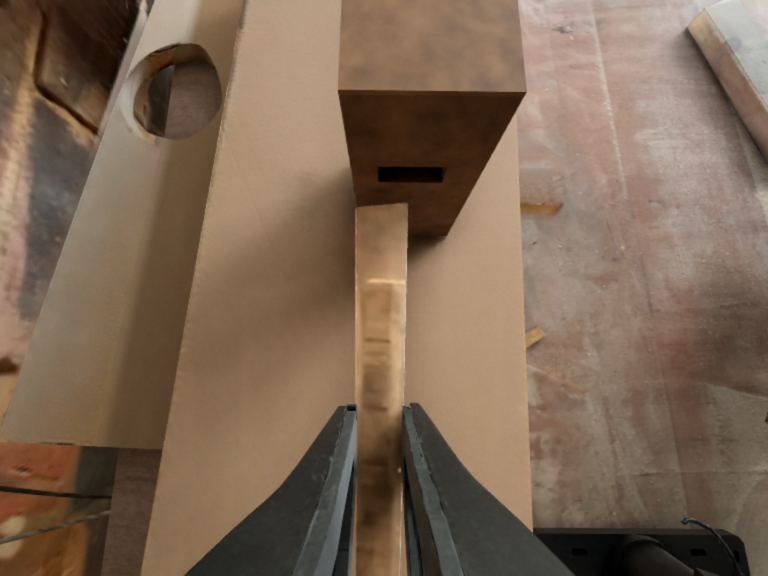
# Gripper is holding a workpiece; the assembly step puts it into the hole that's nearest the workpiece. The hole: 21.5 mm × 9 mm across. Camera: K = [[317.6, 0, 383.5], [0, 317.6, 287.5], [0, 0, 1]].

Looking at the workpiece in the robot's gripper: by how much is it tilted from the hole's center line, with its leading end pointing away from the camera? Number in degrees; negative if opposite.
-6

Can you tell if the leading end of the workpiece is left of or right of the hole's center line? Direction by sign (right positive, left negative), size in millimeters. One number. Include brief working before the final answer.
Leading end at (382, 204), hole at (411, 175)
Gap along the axis ≈ 9.4 mm
Pushed straight in, it lands at (382, 177)
Its miss has a component of 28.5 px left
Scale that way ≈ 3.12 px/mm
Offset = 28.5 / 3.12 = 9.1 mm
=> -9.1
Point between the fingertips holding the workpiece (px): (379, 421)
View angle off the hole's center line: 59 degrees
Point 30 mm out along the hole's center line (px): (412, 265)
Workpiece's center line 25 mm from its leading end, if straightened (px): (382, 281)
